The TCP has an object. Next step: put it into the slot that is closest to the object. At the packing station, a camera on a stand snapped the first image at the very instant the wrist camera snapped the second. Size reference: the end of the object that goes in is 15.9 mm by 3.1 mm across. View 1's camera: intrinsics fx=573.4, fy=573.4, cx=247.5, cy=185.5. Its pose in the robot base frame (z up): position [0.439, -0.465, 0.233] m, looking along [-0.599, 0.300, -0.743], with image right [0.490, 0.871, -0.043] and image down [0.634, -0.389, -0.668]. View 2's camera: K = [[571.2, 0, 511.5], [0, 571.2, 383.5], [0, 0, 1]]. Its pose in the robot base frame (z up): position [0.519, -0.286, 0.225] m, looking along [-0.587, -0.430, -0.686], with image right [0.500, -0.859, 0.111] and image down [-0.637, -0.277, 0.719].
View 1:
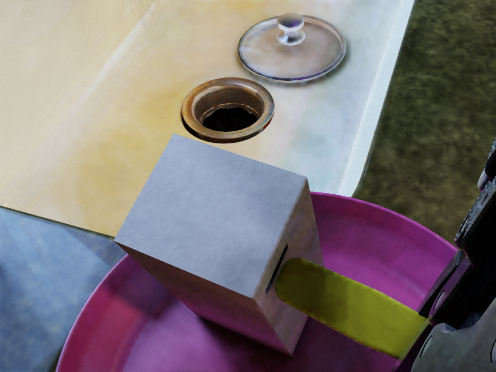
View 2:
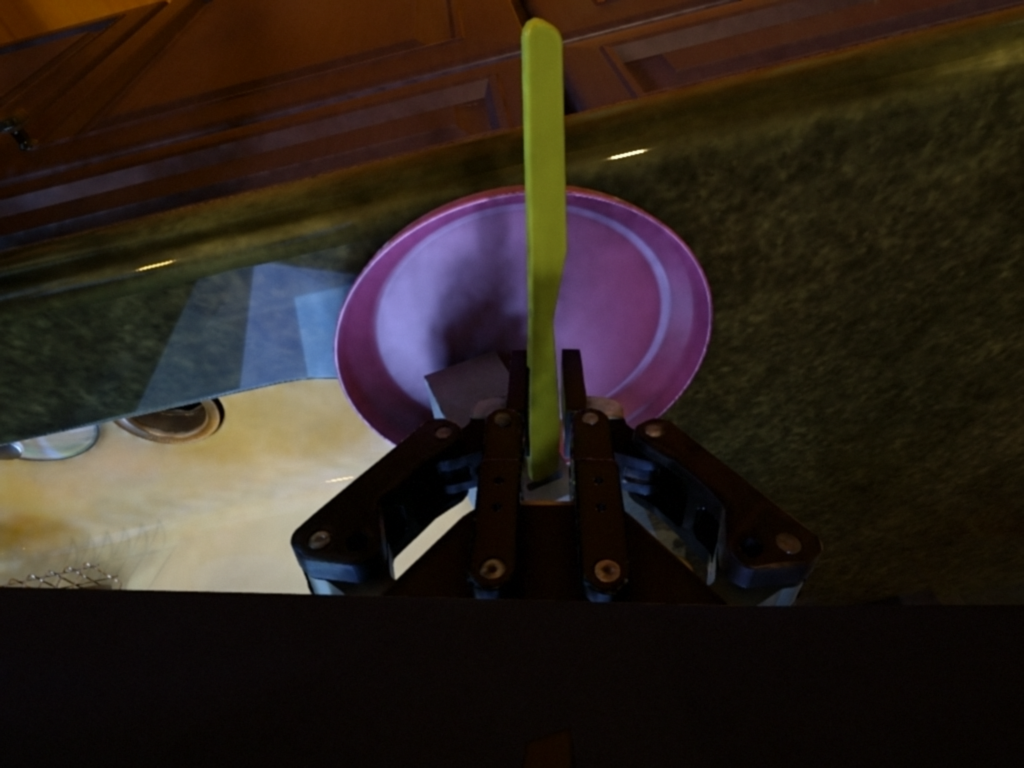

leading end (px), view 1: (279, 272)
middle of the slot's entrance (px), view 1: (276, 268)
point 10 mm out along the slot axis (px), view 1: (307, 280)
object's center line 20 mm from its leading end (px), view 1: (340, 303)
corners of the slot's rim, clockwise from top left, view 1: (287, 242), (288, 246), (266, 295), (264, 292)
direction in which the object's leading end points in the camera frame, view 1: [-0.88, -0.40, 0.26]
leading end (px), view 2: (544, 476)
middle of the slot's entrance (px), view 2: (544, 481)
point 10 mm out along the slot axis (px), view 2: (544, 467)
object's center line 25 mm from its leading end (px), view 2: (543, 435)
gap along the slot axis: 0.8 mm
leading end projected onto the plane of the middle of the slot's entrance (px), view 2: (544, 477)
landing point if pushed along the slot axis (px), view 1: (276, 272)
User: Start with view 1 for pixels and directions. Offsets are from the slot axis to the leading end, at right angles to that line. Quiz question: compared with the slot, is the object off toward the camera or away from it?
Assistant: Away from it
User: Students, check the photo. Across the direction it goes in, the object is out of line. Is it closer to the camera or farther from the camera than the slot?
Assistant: Farther
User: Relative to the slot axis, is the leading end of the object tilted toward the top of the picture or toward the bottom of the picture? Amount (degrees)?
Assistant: 5 deg up
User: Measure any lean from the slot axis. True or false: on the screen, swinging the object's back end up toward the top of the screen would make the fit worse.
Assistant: False
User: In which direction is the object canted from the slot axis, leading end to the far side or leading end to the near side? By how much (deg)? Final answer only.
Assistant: 5 deg to the near side
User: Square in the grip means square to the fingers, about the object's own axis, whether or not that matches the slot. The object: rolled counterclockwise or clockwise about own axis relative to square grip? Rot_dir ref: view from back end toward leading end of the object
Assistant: counterclockwise
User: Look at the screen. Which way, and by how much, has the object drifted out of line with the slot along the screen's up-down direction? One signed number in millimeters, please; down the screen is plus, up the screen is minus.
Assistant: +0.9 mm
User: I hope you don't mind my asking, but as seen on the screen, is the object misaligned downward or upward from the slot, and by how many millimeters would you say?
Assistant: Downward, 0.9 mm
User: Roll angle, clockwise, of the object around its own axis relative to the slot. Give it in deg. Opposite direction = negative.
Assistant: -8
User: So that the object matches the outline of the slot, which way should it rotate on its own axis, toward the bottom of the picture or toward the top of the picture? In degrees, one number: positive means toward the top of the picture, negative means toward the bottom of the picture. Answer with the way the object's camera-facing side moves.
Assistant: 8
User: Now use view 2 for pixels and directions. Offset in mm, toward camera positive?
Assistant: -1.7 mm
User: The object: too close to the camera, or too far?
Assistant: Too far
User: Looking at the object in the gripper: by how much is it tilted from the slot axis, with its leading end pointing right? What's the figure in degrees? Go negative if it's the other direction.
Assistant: -1
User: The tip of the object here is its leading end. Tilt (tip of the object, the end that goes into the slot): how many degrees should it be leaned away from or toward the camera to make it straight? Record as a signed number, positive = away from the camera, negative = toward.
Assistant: 7°
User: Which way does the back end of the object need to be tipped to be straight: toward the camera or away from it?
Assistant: The back end needs to be tipped toward the camera.
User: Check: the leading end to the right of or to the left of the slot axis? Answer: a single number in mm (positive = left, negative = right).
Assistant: 0.2
